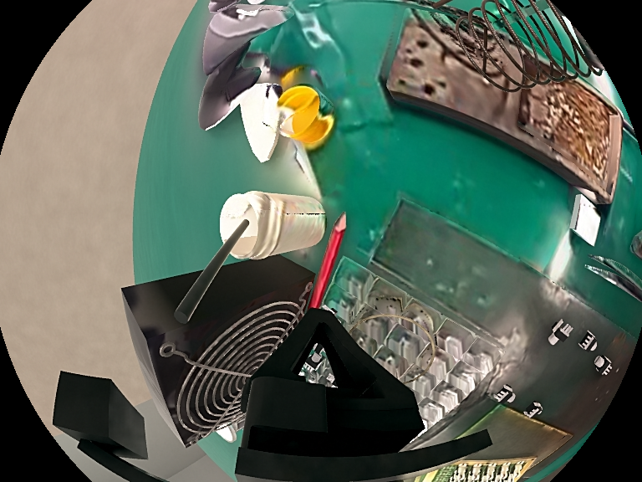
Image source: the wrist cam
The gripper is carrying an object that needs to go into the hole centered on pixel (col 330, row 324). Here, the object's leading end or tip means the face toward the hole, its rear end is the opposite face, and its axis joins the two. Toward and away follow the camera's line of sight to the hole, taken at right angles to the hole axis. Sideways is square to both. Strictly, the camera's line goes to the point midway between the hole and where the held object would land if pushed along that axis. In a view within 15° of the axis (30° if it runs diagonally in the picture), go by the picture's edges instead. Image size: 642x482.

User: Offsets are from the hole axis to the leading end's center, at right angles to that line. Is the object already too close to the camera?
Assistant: Yes

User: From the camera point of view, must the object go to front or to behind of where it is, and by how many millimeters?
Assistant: To behind, 9.4 mm

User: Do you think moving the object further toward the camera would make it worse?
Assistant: Yes

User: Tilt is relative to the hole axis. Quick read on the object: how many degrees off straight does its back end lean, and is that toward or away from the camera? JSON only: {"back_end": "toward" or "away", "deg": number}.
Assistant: {"back_end": "away", "deg": 7}

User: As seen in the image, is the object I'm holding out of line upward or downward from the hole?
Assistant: upward
